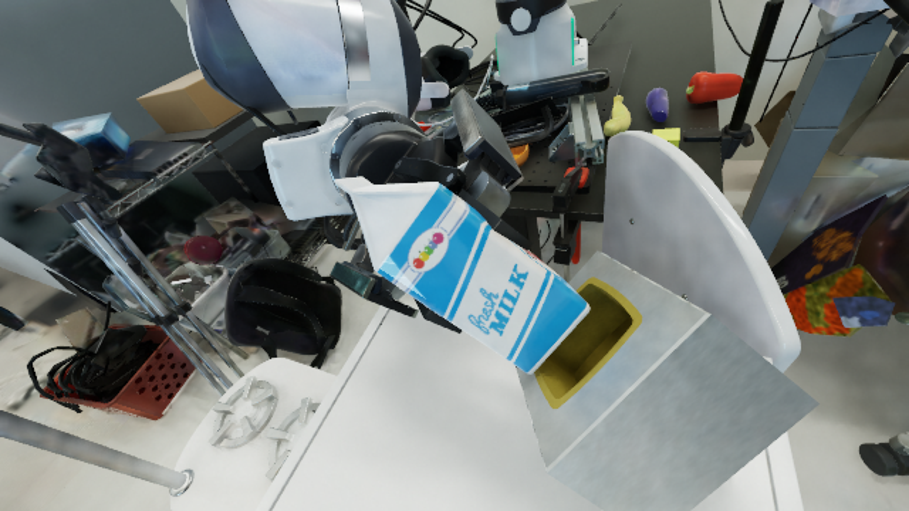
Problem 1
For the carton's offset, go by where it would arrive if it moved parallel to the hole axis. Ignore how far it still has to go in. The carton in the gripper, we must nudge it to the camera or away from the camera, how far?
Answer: To the camera, 20 mm.

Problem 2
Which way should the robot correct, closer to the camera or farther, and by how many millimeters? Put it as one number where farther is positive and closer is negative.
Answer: -20 mm

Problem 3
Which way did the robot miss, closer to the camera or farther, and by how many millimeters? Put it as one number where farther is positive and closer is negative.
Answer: +20 mm

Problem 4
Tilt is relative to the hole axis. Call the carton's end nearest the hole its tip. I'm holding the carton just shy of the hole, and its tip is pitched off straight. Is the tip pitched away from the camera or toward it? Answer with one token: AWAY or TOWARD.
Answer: AWAY

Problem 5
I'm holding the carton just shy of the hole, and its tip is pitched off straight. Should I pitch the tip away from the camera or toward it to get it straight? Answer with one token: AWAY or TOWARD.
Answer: TOWARD

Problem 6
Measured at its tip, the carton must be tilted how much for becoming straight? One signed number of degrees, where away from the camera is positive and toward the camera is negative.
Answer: -3°
